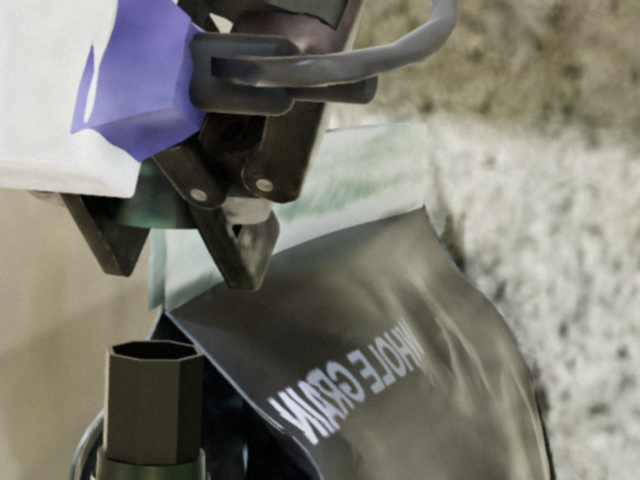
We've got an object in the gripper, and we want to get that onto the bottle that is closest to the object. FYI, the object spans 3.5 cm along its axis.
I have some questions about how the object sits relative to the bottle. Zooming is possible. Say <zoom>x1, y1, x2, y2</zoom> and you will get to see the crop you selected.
<zoom>0, 90, 330, 420</zoom>
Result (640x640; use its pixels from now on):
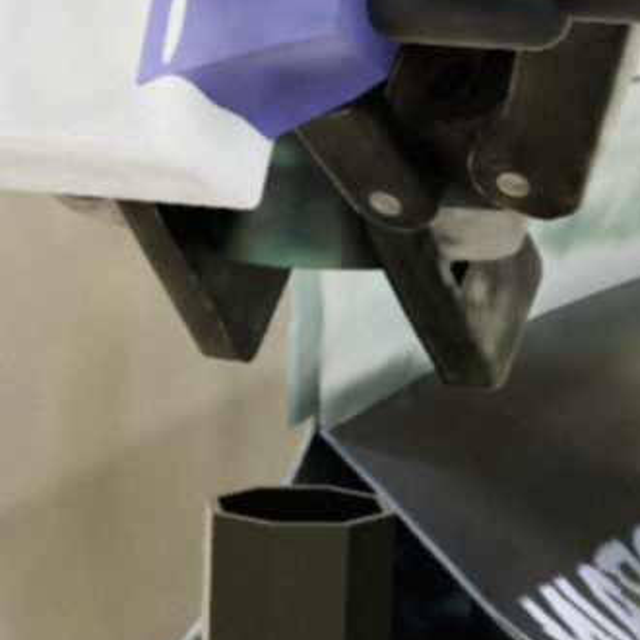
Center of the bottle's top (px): (300, 505)
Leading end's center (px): (330, 251)
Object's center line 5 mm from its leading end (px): (331, 212)
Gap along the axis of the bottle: 34.5 mm
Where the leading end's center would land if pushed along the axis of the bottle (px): (321, 516)
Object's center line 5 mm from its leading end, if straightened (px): (331, 212)
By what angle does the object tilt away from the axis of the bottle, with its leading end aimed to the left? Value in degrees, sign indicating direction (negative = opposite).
-1
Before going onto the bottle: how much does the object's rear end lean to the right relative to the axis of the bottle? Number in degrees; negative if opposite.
-1
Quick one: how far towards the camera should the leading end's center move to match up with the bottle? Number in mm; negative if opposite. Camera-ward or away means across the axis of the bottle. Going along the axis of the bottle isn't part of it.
-6.2
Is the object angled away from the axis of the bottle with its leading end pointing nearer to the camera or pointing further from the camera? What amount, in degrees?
0 degrees
